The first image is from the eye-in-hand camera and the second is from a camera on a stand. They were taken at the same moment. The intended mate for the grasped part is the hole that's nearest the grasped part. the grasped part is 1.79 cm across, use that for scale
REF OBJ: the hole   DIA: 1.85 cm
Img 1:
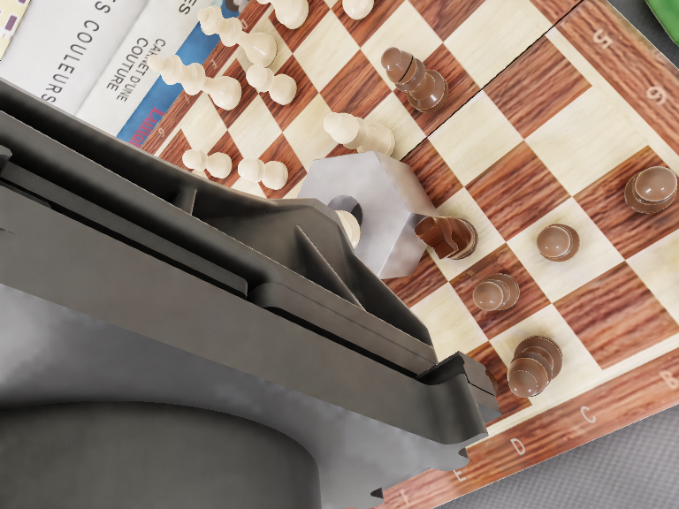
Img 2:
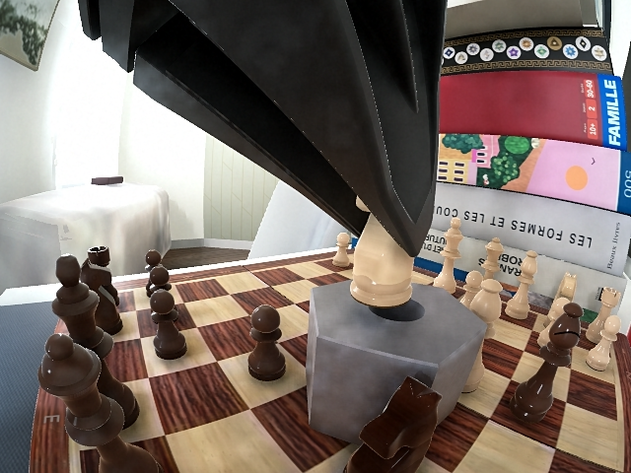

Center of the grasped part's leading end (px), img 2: (380, 293)

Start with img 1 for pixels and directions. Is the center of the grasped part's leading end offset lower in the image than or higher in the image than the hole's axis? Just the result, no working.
Lower

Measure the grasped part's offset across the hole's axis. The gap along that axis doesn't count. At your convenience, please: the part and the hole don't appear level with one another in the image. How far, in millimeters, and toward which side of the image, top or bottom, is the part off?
Toward the bottom, 6.4 mm
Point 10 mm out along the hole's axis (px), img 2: (401, 277)
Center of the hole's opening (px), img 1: (342, 217)
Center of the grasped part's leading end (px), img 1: (341, 232)
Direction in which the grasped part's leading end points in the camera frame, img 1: [0.48, -0.08, 0.87]

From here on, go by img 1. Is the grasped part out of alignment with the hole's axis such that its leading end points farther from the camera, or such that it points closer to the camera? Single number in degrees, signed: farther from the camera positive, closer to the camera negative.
2

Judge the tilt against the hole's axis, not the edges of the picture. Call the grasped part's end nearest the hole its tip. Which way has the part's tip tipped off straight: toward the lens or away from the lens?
Away from the lens, by 2°.
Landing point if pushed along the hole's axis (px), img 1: (348, 233)
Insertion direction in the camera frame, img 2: [-0.06, 0.98, 0.21]

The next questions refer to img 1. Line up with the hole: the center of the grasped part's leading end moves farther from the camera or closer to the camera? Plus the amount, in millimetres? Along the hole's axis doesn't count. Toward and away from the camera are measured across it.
3.4 mm farther

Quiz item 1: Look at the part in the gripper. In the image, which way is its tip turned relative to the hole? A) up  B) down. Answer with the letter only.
A

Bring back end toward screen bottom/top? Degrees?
Toward screen top, 4°
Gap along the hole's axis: 5.9 mm
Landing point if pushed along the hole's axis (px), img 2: (378, 311)
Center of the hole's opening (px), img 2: (396, 307)
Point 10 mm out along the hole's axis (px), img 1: (330, 215)
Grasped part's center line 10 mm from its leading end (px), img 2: (383, 260)
